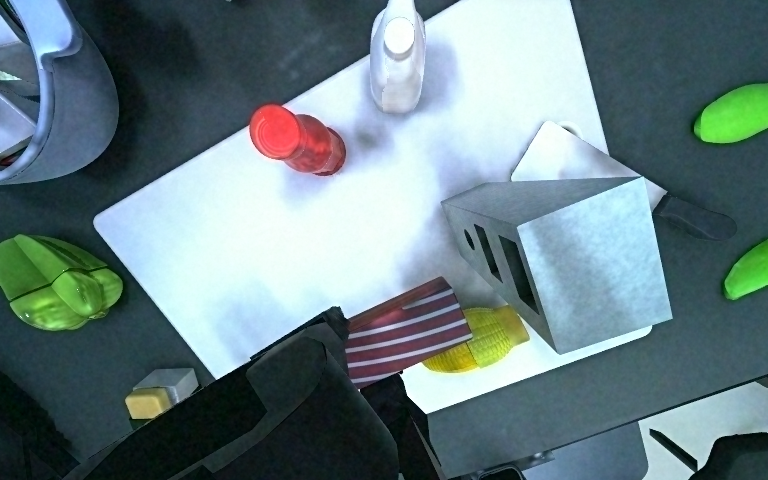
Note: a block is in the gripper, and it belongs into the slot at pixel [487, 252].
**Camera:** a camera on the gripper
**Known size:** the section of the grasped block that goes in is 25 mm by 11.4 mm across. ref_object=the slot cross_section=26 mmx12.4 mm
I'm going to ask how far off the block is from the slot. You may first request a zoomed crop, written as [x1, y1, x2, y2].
[310, 150, 590, 430]
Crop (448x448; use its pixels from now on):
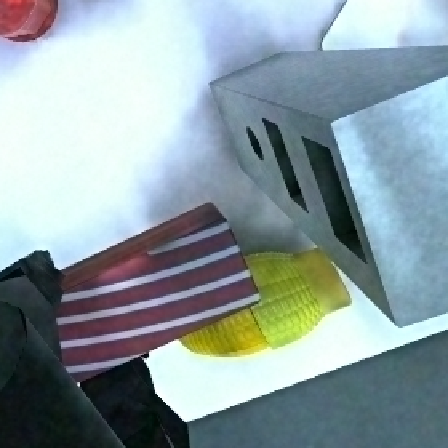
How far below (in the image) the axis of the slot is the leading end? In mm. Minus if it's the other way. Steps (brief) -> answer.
Leading end at (237, 249), slot at (284, 164)
Gap along the axis ≈ 21.1 mm
Pushed straight in, it lands at (319, 219)
Its miss has a component of 63.7 px toward the bottom of the picture
Scale that way ≈ 4.03 px/mm
Offset = 63.7 / 4.03 = 15.8 mm
Answer: 15.8
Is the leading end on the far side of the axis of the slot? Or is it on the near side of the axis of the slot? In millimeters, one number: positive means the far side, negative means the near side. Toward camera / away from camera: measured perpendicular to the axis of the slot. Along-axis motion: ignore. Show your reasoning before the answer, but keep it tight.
Leading end at (237, 249), slot at (284, 164)
Gap along the axis ≈ 21.1 mm
Pushed straight in, it lands at (319, 219)
Its miss has a component of 6.4 px to the near side
Scale that way ≈ 1.02 px/mm
Offset = 6.4 / 1.02 = 6.3 mm
Answer: -6.3
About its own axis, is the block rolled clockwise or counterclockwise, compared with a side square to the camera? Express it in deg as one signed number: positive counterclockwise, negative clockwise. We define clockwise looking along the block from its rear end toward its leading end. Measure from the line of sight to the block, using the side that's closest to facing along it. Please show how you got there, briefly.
Across its leading end, its midline runs from (218, 207) to (254, 288)
Square to the camera, that would run from (213, 204) to (262, 298)
So it's rolled about 33° clockwise
Answer: -33
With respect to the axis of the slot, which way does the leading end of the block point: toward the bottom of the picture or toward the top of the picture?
Up
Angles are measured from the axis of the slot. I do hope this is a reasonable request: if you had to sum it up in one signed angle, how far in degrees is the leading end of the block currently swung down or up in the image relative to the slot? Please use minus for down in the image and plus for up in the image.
+4°
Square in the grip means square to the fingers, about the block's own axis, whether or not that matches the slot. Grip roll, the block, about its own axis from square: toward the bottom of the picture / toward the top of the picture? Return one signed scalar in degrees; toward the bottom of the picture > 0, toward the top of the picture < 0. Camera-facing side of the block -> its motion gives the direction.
0
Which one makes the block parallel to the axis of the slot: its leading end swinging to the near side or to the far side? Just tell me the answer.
Near side
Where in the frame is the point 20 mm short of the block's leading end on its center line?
(165, 281)
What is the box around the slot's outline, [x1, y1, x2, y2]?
[261, 117, 309, 214]
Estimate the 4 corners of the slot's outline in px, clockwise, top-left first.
(261, 117), (277, 124), (309, 214), (290, 197)
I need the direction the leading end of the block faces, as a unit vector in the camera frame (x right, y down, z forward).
[0.90, -0.43, -0.05]
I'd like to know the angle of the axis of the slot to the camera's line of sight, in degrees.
76
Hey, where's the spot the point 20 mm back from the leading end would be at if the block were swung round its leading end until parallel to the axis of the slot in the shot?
(163, 276)
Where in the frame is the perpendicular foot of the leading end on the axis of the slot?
(211, 192)
